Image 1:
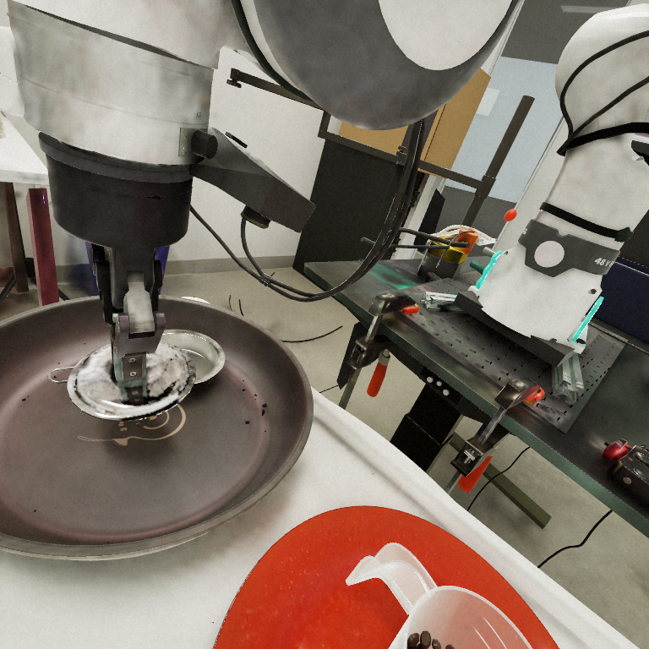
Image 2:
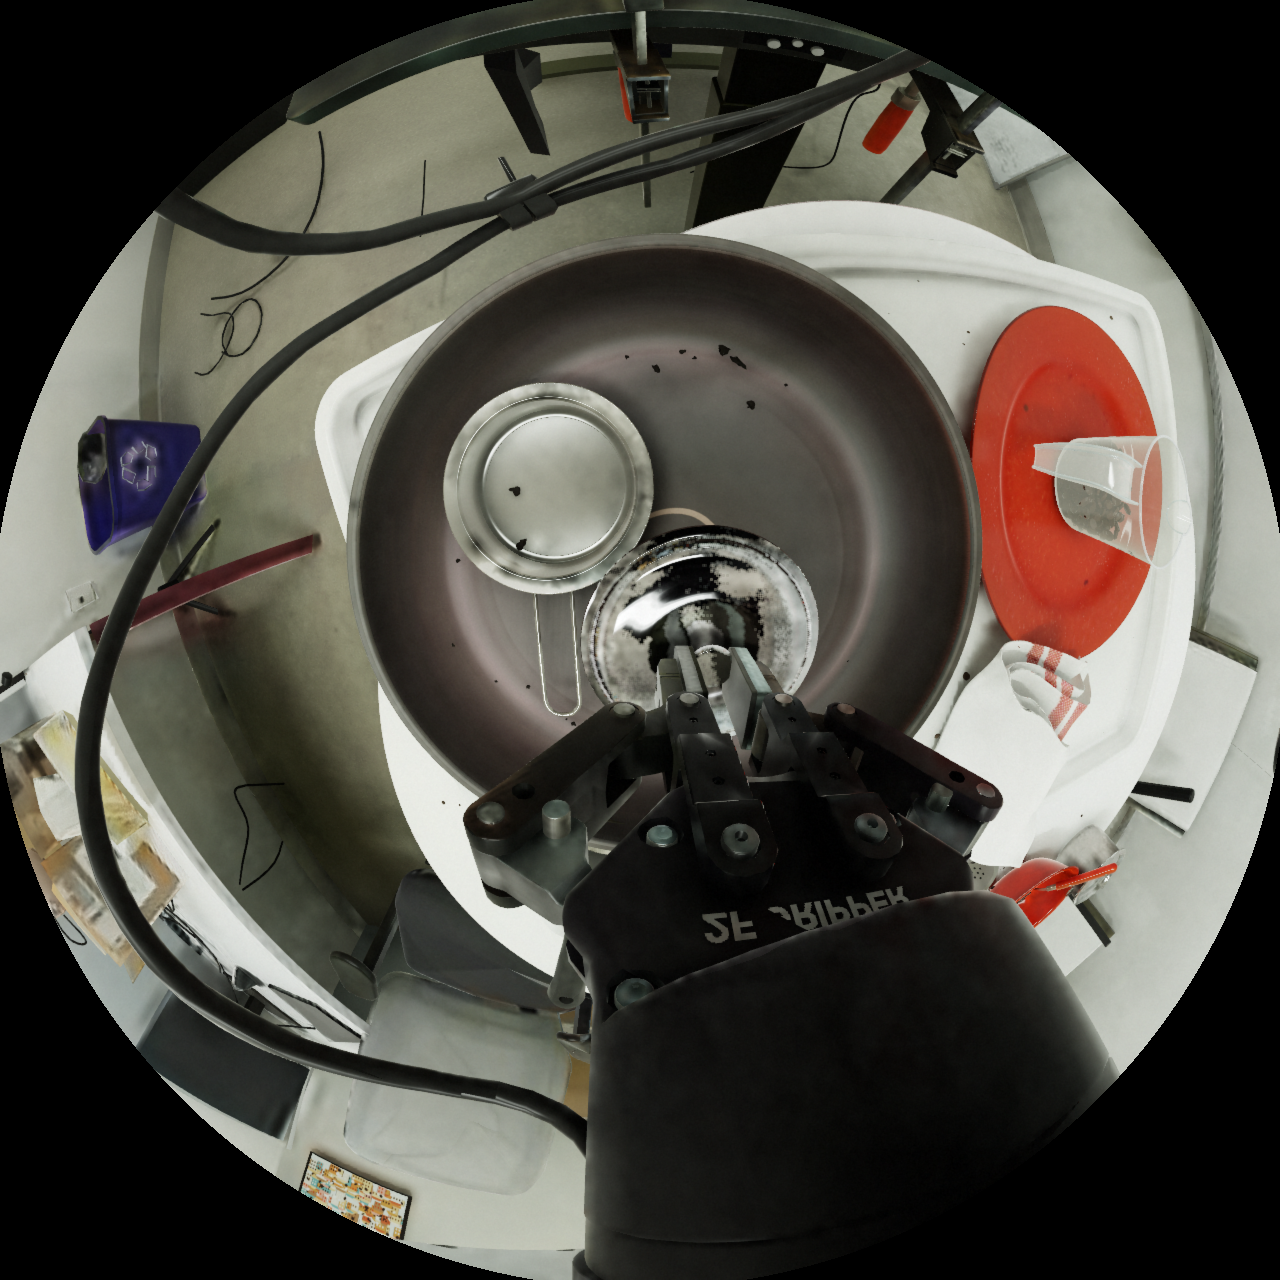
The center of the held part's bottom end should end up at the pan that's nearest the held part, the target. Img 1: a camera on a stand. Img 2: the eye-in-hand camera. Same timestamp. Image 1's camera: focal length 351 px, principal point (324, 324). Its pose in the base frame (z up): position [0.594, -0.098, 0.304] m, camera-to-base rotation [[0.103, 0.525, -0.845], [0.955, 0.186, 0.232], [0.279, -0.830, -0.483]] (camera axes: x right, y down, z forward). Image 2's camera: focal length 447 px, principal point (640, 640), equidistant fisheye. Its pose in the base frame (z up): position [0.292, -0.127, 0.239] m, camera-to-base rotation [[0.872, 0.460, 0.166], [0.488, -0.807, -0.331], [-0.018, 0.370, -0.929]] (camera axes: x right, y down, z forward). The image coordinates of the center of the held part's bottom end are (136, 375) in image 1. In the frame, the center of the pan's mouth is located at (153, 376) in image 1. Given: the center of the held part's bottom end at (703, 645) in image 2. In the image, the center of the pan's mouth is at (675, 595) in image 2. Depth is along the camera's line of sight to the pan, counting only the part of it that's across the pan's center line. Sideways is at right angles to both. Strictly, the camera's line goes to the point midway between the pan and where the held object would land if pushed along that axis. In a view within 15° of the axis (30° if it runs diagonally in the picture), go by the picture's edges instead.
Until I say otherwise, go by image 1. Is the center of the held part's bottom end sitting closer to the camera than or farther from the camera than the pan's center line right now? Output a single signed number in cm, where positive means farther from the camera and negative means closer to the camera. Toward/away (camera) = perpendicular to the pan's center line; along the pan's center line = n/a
-1.44

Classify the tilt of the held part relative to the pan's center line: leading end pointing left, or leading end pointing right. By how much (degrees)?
right, 4°

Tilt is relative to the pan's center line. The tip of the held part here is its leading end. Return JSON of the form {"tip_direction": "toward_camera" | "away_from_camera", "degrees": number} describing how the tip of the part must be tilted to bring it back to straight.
{"tip_direction": "toward_camera", "degrees": 4}

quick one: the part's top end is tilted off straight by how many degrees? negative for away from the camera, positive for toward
+4°

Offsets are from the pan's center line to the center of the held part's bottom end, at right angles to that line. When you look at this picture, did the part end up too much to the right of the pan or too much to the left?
left
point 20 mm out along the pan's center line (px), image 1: (154, 359)
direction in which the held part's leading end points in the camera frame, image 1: [-0.24, 0.79, 0.56]
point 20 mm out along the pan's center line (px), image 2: (678, 610)
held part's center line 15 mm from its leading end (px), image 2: (710, 664)
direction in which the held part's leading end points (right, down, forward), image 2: [-0.03, -0.45, 0.89]
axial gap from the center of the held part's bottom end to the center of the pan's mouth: 1.37 cm
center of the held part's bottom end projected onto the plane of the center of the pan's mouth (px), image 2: (700, 633)
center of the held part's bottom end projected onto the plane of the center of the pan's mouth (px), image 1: (136, 387)
